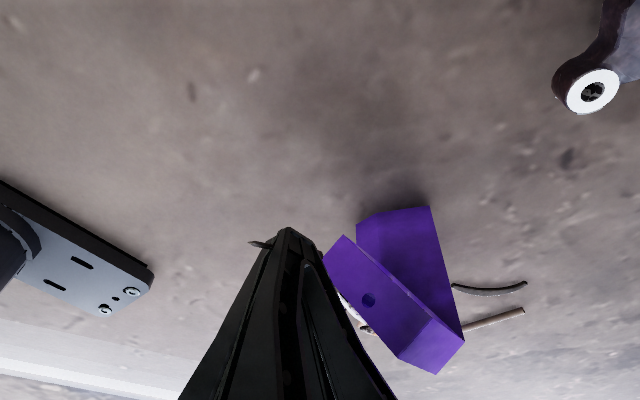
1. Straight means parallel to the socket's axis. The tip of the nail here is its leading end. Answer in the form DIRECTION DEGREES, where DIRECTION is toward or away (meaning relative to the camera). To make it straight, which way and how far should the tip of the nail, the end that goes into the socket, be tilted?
toward 9

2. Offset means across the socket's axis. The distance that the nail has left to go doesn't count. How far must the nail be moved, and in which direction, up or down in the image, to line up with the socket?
3 mm down

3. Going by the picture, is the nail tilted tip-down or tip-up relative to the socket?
tip-up

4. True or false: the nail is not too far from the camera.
False
